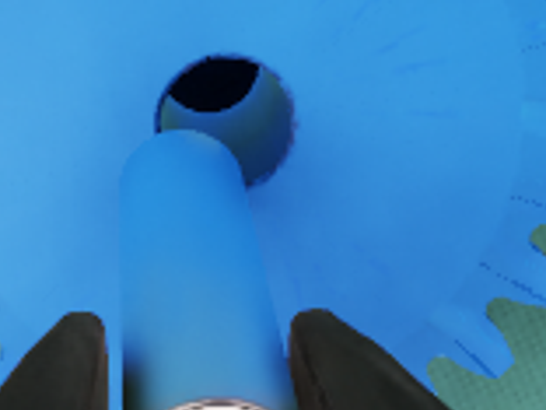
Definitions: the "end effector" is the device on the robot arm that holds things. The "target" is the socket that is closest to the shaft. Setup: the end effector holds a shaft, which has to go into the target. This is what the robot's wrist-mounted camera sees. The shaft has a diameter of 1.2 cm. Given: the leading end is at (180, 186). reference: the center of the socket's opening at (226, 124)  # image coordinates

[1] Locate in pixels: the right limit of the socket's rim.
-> (293, 124)
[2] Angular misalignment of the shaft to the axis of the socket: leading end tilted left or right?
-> left
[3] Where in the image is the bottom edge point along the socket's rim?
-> (224, 188)
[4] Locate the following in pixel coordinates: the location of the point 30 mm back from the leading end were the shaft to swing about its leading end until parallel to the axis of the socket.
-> (188, 275)
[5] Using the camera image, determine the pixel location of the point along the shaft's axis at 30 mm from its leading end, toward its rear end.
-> (198, 331)
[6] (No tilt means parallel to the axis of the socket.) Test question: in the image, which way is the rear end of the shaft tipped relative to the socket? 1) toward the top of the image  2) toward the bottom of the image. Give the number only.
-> 2
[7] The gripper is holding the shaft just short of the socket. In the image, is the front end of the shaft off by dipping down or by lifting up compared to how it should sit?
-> up
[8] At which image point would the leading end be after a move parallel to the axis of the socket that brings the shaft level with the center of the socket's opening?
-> (178, 165)
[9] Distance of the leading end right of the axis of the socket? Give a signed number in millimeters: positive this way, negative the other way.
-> -4.8
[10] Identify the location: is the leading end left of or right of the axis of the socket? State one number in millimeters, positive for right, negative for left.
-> -4.8
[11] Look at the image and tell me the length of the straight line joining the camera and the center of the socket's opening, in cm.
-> 14.1 cm
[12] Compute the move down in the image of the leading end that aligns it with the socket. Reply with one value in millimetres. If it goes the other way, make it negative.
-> -4.4
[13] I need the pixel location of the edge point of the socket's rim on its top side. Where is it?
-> (228, 57)
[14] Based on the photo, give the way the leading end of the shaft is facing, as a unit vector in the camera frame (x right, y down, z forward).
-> [0.01, -0.39, 0.92]
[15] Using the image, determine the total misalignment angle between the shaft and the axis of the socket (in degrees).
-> 9°
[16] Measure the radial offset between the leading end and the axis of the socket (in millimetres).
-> 6.6 mm
